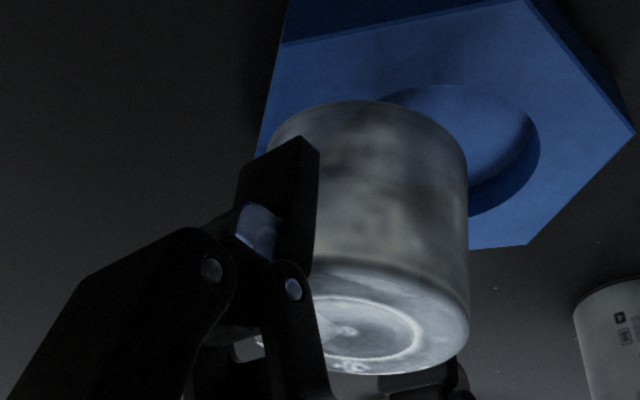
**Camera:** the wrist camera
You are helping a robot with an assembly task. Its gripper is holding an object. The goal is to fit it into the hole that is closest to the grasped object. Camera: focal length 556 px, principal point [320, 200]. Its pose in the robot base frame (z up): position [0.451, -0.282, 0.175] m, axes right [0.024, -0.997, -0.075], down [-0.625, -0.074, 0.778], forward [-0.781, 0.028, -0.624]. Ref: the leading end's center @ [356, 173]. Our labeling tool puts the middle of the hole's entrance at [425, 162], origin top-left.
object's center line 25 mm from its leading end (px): [347, 243]
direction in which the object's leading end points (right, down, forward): [0.14, -0.79, 0.60]
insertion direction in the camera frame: [0.07, -0.78, 0.62]
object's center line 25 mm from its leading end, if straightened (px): [353, 242]
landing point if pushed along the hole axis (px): [357, 158]
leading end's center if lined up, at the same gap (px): [426, 178]
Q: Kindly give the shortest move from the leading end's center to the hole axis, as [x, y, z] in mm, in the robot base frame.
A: [0.1, -20.6, 0.0]
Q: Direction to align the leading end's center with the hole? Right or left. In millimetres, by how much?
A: 20.4 mm right
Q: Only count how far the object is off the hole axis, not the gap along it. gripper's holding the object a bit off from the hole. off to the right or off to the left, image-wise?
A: to the left
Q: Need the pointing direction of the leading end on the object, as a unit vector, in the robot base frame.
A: [0.02, -0.06, -1.00]
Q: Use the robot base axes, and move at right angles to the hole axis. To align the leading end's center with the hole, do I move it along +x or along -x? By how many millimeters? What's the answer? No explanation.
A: 0.1 mm +x
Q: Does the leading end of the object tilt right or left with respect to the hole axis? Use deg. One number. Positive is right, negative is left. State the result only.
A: 4
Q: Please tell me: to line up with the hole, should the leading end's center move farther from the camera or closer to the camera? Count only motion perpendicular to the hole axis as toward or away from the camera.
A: farther
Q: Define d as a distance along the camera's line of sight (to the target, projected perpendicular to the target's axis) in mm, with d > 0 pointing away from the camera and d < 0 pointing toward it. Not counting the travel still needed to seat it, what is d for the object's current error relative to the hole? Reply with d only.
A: -2.5
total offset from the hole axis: 20.6 mm
